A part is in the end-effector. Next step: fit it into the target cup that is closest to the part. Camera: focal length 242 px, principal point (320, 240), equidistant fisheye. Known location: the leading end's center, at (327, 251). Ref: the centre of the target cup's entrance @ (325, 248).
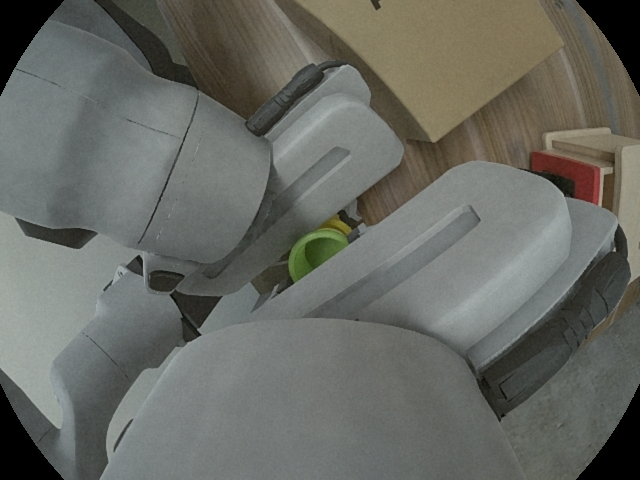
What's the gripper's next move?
Swing the part's rear end 11.1° to the far side, pivoting on its leading end. Move the part 2.1 mm left and 2.4 mm to the far side. Then slide it straight in.
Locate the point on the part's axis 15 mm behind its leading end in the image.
(326, 257)
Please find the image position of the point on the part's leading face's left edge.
(304, 245)
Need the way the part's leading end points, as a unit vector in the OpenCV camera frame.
[0.08, -0.25, 0.97]
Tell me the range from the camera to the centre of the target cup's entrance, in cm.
20.9 cm
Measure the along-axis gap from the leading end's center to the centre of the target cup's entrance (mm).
9.5 mm
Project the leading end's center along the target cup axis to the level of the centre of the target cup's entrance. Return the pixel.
(328, 246)
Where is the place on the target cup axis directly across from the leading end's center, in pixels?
(324, 253)
